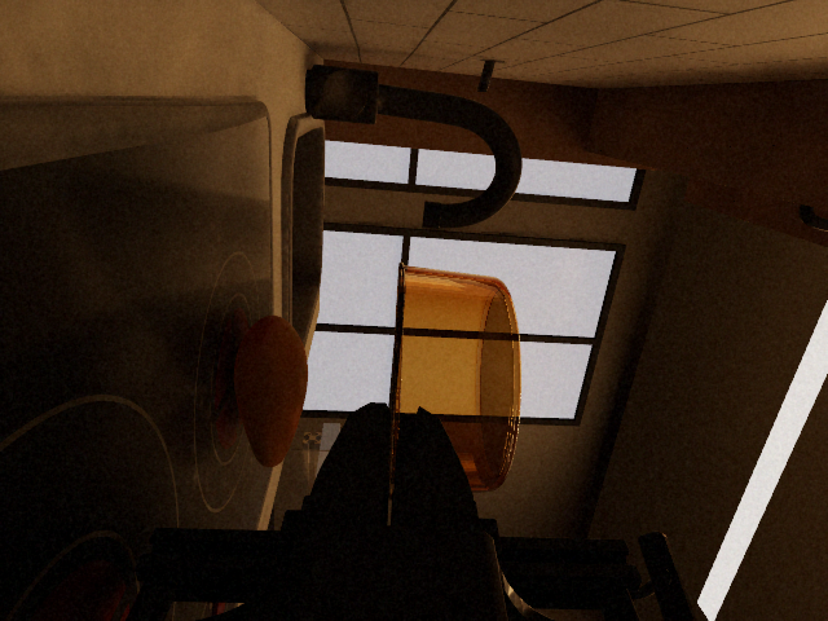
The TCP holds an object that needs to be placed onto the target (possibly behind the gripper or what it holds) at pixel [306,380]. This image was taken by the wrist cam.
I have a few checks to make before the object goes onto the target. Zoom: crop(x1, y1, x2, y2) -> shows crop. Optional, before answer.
crop(190, 220, 560, 590)
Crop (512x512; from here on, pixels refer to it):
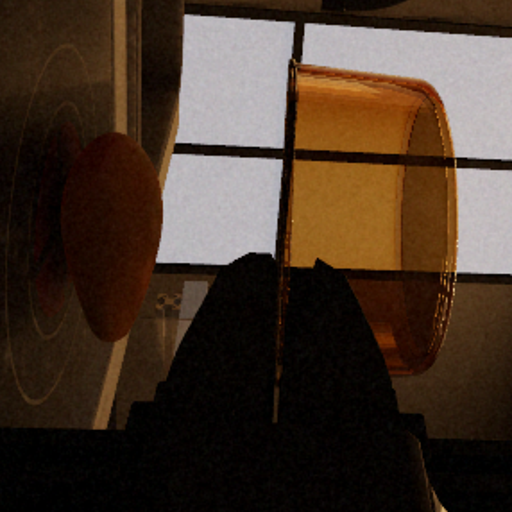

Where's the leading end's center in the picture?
(281, 218)

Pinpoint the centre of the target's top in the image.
(161, 222)

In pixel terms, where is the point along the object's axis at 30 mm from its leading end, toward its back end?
(393, 222)

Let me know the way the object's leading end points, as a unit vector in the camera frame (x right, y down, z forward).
[-1.00, -0.04, -0.04]

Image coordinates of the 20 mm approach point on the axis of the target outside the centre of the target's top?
(237, 225)

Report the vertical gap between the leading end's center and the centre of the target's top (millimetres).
31.7 mm

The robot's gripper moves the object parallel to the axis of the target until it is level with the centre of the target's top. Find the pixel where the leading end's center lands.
(161, 213)

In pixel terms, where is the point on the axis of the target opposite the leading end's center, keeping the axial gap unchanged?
(280, 226)

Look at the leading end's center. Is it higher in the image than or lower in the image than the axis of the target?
higher

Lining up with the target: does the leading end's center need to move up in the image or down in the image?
down

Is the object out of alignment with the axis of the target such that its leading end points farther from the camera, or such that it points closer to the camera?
farther

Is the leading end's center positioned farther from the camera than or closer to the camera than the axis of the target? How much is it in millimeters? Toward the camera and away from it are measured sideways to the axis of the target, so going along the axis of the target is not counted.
Unclear from this view: probably between 7.0 mm closer and 14.0 mm farther. A closer look or another angle would help.
